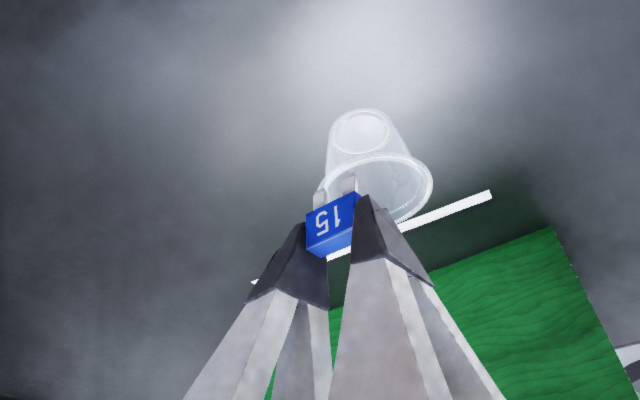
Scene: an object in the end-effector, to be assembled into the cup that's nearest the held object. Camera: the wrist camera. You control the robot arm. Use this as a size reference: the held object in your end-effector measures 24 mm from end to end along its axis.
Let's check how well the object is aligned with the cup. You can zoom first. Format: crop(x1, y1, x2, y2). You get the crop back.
crop(130, 0, 500, 370)
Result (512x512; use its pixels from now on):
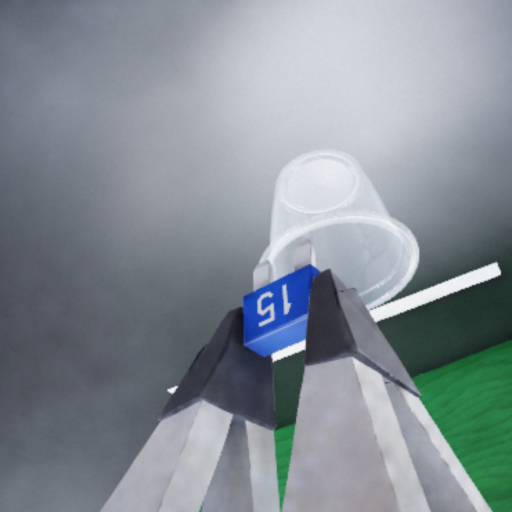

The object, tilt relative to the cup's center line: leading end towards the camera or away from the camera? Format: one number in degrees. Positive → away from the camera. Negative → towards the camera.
-2.0

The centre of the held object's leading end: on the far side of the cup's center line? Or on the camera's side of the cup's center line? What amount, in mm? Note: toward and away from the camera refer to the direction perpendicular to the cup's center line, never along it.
Camera's side, 20.0 mm

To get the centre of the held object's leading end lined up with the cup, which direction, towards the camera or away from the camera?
Away

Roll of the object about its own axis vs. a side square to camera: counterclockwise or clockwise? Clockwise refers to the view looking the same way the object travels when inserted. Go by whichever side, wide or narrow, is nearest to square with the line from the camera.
Counterclockwise

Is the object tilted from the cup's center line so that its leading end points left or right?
Right

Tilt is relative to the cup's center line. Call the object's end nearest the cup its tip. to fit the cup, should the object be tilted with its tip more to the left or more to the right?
left

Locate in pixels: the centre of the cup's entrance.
[338, 272]

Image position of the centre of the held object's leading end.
[282, 252]

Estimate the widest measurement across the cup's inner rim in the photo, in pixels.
140 px

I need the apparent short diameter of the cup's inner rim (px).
87 px

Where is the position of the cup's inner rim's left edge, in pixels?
[270, 285]

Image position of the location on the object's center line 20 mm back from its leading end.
[287, 323]

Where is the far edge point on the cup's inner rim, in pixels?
[344, 311]

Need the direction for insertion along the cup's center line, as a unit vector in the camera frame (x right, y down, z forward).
[-0.09, -0.77, 0.63]

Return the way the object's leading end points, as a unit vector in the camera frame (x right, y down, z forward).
[-0.03, -0.80, 0.60]

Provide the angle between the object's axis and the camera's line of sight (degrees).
51.3 degrees

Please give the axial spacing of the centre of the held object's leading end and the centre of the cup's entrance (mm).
6.6 mm

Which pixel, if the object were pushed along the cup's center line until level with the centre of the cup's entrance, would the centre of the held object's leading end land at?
[279, 232]

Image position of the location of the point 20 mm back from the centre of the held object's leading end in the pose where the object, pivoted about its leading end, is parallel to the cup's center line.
[292, 320]
